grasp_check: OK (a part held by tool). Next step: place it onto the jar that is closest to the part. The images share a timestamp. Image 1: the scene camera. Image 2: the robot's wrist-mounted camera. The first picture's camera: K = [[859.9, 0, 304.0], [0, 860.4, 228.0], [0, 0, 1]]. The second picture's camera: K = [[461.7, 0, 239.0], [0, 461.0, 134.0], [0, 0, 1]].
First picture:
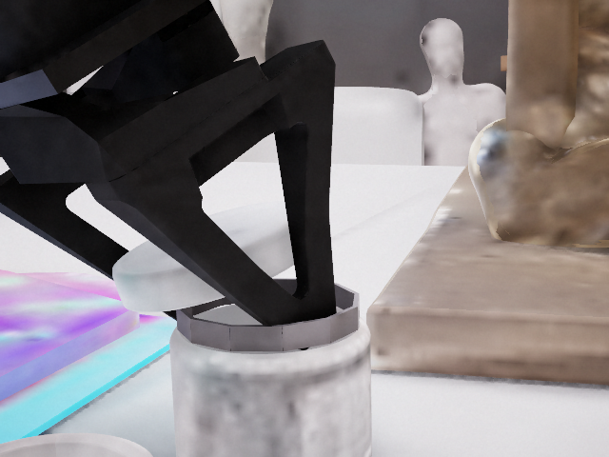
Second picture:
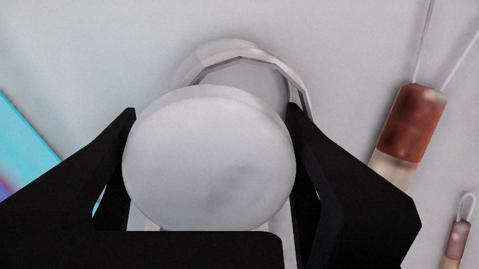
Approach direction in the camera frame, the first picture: [0.03, 0.98, 0.19]
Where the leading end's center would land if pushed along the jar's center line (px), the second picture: [208, 151]
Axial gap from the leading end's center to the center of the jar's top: 8.5 mm
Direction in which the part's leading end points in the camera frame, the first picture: [0.29, 0.93, 0.24]
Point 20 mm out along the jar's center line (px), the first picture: [266, 233]
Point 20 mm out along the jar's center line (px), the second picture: [253, 147]
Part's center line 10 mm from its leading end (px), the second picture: [209, 175]
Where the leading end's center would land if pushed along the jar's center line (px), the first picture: [220, 295]
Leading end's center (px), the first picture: [219, 268]
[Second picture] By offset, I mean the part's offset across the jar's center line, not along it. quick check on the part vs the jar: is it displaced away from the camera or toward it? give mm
away from the camera, 3.1 mm
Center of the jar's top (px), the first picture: [269, 299]
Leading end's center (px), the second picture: [210, 159]
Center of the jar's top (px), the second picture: [244, 130]
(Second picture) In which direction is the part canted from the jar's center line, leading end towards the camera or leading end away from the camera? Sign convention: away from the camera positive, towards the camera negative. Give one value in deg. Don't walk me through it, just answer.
-11.7
